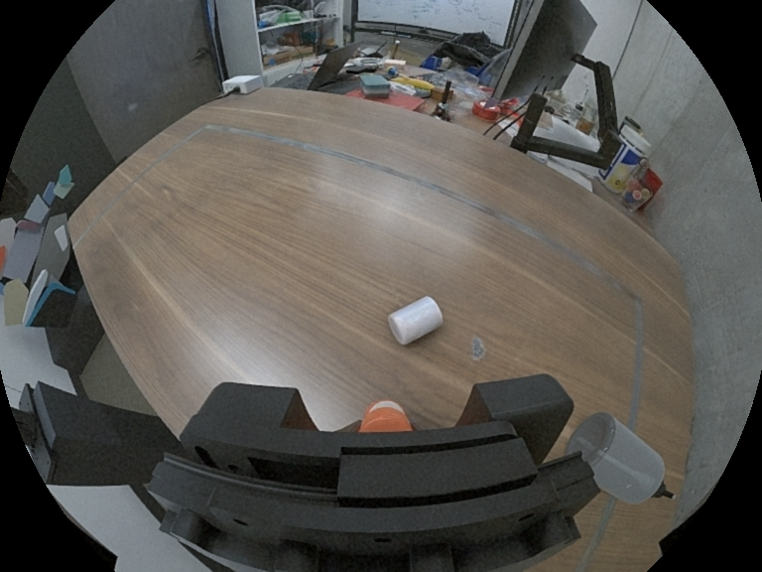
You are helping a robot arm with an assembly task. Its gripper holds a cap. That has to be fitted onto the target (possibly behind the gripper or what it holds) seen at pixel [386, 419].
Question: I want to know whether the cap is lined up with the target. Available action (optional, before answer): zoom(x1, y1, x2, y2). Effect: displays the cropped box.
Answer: zoom(330, 370, 440, 480)
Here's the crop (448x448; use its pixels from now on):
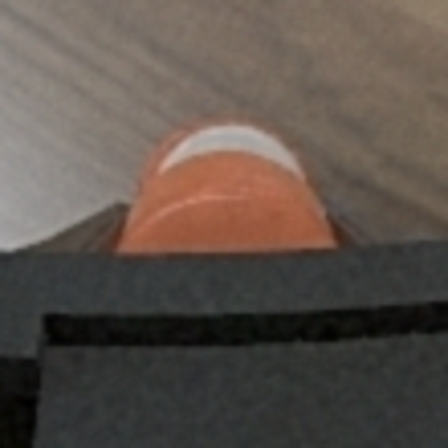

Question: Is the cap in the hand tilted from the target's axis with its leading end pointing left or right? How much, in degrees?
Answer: Can't tell exactly from this view: probably between 11° left and 57° right. I'd look again from closer, or from another side.

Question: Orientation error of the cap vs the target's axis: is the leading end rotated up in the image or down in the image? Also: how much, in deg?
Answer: Unclear from this view: probably between 70° up and 2° up. A closer look or another angle would help.

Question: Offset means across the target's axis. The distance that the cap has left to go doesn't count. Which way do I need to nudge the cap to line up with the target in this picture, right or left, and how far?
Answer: Right, 1.4 mm

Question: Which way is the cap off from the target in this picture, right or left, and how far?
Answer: Left, 1.4 mm

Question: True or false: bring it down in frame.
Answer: False

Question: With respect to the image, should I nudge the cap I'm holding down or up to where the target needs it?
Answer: up
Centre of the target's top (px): (231, 200)
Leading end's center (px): (227, 246)
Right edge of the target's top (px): (309, 198)
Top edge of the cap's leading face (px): (226, 149)
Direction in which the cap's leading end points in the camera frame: [0.02, 0.29, 0.96]
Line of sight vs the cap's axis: 14°
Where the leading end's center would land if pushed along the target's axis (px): (221, 245)
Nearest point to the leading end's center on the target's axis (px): (237, 198)
